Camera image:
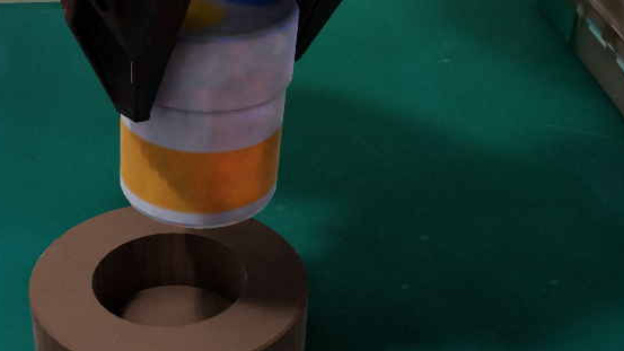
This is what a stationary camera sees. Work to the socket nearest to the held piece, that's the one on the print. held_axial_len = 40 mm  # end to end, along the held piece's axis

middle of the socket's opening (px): (169,277)
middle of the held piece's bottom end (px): (198,185)
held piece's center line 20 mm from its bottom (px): (202,96)
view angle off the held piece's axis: 57°
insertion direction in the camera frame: [-0.03, 0.81, 0.58]
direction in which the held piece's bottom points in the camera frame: [-0.07, 0.81, 0.59]
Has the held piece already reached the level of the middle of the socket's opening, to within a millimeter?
no
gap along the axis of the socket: 22 mm
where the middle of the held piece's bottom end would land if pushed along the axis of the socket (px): (198,272)
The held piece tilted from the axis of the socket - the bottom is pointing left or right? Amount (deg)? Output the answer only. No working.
2° left
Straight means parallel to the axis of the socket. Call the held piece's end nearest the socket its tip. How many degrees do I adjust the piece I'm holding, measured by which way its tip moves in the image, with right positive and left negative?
2°
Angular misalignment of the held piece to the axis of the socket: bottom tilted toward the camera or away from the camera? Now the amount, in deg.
1° away
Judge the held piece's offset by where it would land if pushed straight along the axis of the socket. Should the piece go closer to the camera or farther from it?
Closer
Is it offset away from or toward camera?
Away
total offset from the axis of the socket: 6 mm
